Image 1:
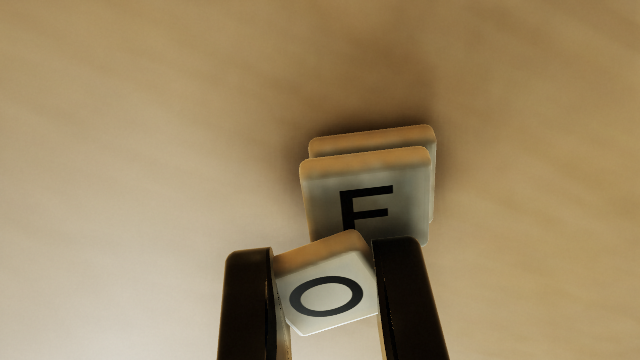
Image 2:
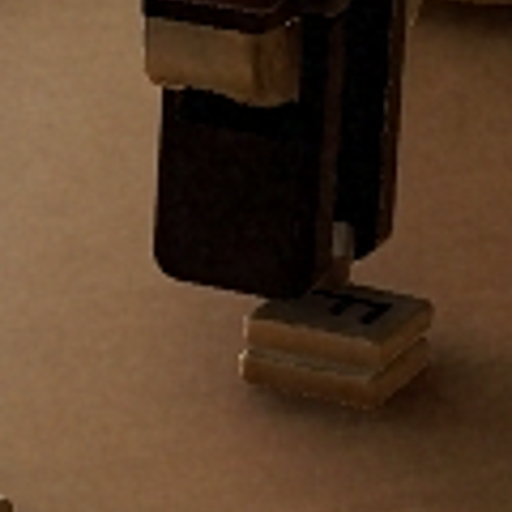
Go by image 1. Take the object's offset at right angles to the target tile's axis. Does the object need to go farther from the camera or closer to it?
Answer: Closer to the camera, by 11.7 mm.
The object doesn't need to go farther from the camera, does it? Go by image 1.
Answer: No, it doesn't.
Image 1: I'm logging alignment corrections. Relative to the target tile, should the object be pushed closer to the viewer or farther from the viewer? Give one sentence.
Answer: It should be pushed closer to the viewer.
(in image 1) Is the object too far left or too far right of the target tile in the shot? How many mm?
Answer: Left, 8.0 mm
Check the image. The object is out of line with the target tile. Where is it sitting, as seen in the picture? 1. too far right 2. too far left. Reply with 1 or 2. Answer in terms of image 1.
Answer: 2
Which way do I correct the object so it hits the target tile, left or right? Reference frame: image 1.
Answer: right
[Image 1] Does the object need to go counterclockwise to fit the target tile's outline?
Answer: No
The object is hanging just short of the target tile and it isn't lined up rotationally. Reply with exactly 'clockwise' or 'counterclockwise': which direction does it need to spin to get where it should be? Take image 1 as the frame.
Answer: clockwise
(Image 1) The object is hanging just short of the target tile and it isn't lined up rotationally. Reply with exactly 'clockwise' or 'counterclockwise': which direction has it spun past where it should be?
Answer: counterclockwise
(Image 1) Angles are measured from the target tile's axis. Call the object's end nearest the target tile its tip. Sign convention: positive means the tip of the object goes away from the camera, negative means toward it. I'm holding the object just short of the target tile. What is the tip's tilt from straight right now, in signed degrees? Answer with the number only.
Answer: -2.5
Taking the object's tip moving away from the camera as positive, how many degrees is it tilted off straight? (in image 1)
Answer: -2.5°
